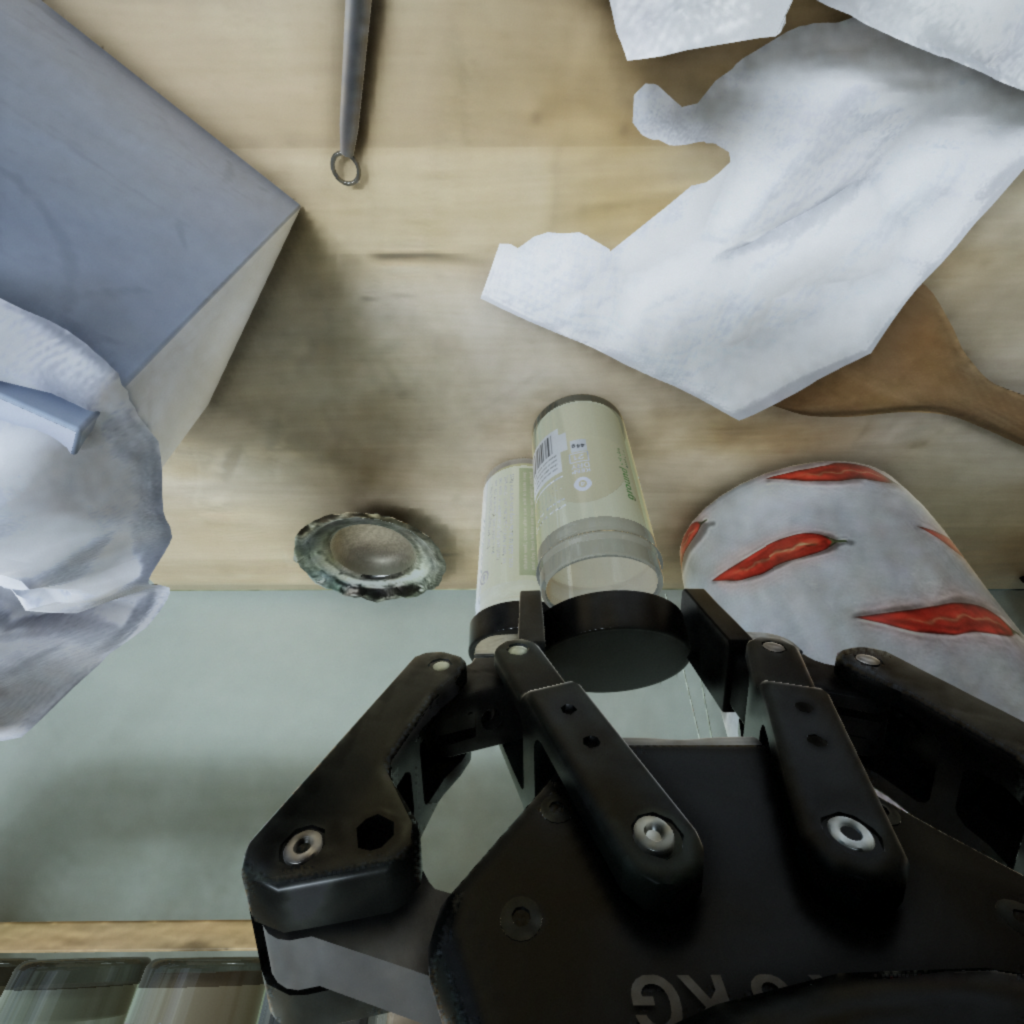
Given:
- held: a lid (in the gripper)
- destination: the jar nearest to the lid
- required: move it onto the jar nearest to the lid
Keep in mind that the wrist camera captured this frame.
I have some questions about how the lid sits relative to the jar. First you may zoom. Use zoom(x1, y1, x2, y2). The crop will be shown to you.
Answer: zoom(430, 440, 700, 710)
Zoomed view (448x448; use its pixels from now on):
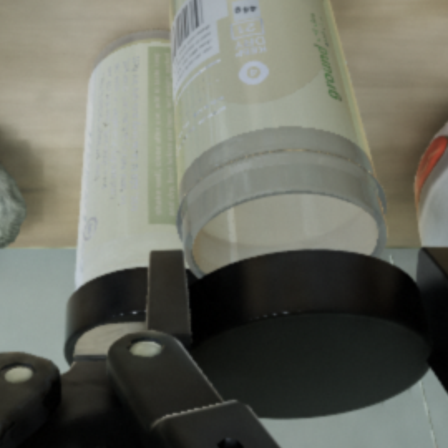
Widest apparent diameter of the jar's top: 208 px
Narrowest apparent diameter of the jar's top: 110 px
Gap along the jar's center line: 18.3 mm
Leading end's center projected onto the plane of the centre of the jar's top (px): x=282, y=241
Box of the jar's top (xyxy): [182, 189, 388, 300]
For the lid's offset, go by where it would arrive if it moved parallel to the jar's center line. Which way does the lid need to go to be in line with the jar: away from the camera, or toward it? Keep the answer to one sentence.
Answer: It needs to go away from the camera.
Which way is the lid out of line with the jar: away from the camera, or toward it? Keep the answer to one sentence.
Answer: It is out of line toward the camera.
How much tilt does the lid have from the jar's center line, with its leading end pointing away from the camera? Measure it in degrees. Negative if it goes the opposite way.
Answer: -1
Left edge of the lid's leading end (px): x=172, y=327
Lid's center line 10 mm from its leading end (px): x=300, y=359
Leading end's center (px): x=293, y=314
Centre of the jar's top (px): x=284, y=250
